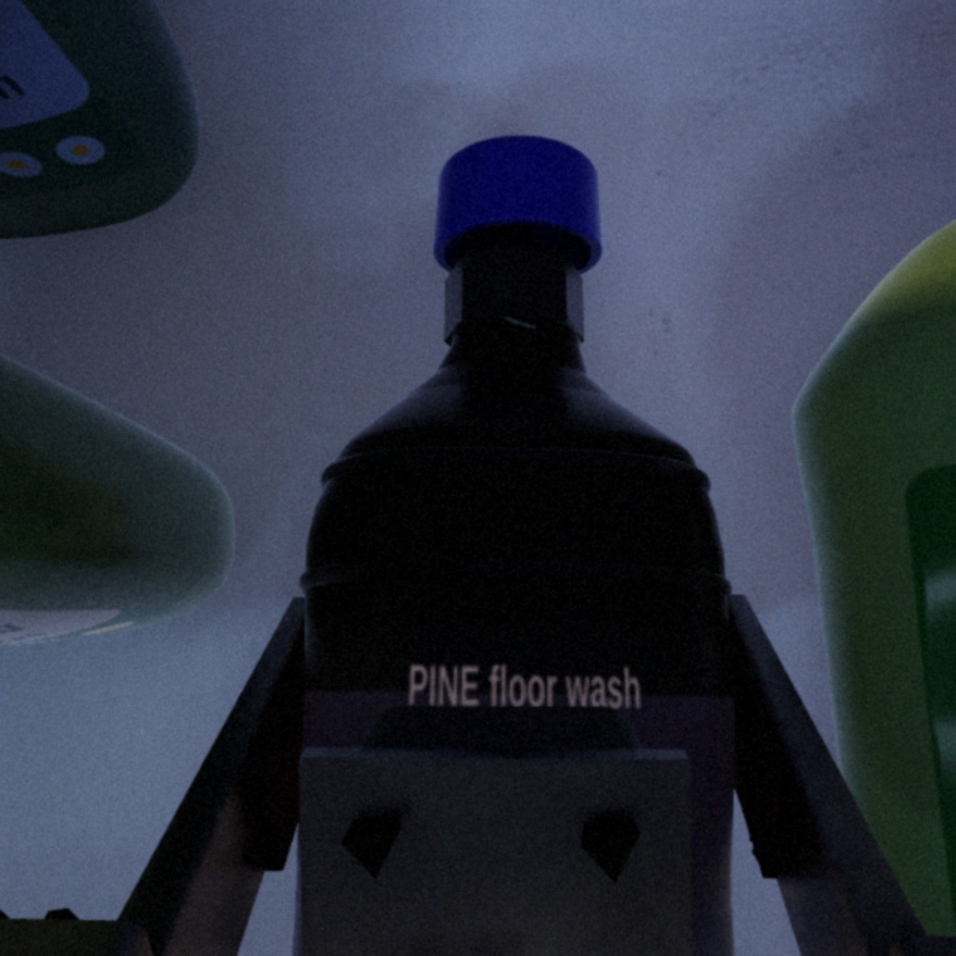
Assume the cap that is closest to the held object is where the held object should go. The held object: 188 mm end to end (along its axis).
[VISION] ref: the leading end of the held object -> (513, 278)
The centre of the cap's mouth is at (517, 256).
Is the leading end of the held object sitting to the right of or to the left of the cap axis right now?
left
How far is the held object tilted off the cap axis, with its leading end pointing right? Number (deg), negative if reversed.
-0.4
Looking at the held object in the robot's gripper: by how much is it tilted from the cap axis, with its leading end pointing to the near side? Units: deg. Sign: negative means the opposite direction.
-7.5
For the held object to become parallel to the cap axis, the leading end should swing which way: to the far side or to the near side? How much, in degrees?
near side, 7.5 degrees
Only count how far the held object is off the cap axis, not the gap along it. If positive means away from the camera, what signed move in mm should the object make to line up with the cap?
-5.4 mm
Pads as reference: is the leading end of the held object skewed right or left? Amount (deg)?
right, 0.6 degrees
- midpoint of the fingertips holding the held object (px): (516, 647)
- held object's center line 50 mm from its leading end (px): (513, 523)
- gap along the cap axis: 2.4 mm
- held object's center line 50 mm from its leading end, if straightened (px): (511, 528)
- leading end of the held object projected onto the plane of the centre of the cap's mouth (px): (513, 267)
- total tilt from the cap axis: 7.5 degrees
